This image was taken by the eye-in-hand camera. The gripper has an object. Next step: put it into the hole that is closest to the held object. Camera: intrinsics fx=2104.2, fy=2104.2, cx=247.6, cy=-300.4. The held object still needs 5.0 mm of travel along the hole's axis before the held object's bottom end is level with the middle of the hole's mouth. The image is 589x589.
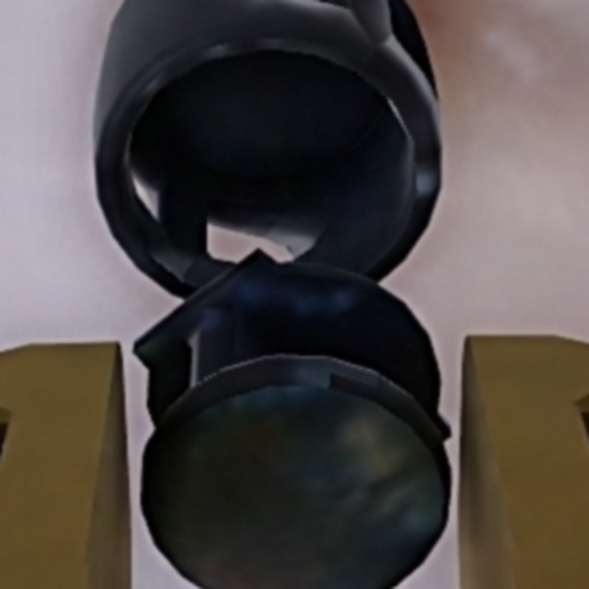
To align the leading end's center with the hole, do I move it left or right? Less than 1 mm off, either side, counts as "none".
none
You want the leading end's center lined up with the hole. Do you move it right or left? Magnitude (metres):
0.0007 m left
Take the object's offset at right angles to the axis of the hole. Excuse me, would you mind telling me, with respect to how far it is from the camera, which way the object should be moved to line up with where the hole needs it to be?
Nearer the camera
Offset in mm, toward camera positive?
-7.2 mm
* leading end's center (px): (293,379)
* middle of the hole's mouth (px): (269,180)
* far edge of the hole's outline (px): (274,301)
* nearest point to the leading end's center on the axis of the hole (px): (271,245)
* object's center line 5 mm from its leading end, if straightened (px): (297,456)
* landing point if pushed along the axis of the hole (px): (289,309)
